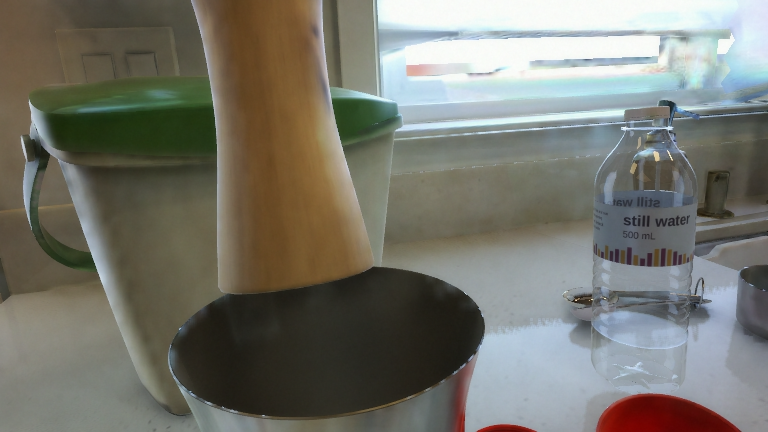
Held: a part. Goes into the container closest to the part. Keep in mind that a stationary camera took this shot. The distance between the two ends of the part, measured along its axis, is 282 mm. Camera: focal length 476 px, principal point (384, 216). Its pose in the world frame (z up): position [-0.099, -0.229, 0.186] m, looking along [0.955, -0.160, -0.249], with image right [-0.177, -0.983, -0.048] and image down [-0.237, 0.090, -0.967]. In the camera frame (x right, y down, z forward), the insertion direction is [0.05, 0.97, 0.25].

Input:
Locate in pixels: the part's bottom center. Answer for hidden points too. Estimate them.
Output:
(299, 279)
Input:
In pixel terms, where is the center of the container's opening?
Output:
(331, 322)
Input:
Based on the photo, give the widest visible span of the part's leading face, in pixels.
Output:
155 px
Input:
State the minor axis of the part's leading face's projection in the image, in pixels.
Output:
19 px
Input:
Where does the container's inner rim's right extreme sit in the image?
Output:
(472, 304)
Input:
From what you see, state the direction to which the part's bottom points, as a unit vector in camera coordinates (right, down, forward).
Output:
[0.15, 0.99, 0.02]
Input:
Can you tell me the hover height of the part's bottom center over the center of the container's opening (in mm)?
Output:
9.3 mm
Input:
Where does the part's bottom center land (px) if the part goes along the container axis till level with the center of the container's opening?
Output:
(302, 310)
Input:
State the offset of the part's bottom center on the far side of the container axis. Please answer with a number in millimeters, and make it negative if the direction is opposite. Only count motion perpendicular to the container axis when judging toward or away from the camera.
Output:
+9.4
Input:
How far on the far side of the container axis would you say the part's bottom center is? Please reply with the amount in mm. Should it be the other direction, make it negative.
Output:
+9.4
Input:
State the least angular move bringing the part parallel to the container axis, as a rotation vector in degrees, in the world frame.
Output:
[3, -14, 0]
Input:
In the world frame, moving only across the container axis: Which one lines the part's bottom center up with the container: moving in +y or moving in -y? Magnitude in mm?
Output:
-y, 7.4 mm
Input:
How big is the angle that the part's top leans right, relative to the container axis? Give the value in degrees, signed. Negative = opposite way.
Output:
-3.3
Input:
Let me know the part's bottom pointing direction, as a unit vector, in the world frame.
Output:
[-0.24, -0.06, -0.97]
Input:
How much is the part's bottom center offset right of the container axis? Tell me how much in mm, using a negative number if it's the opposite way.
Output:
-7.4
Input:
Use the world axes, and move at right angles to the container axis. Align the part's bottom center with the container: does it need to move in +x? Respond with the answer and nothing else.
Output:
no
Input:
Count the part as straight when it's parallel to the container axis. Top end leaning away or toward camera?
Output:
away
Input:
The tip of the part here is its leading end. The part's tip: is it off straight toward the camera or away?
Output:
Toward, by 14.0°.
